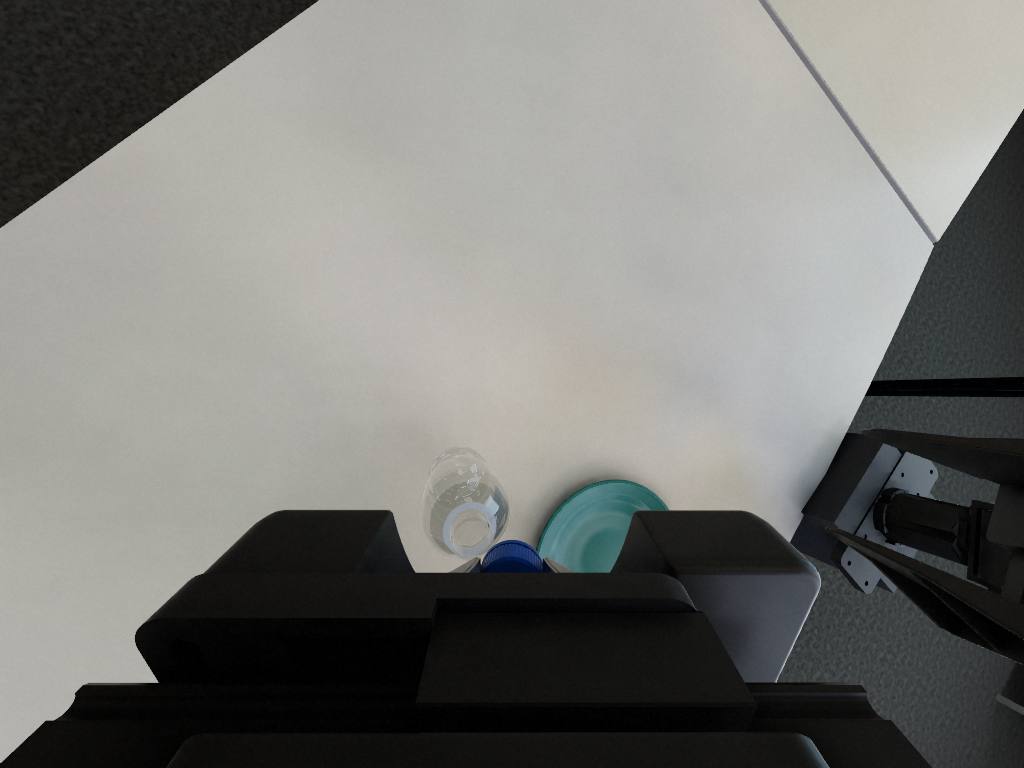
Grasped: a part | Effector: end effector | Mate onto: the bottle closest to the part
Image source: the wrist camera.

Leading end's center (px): (512, 571)
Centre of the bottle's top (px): (472, 539)
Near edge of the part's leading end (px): (503, 540)
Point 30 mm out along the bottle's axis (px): (478, 569)
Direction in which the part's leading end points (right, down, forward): [0.03, 0.01, 1.00]
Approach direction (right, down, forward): [-0.23, 0.03, 0.97]
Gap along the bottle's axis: 30.4 mm
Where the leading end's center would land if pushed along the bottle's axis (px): (500, 540)
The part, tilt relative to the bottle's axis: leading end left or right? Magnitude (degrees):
Right, 15 degrees
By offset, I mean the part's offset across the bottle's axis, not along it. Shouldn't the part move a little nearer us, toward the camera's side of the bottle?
Yes
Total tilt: 15 degrees
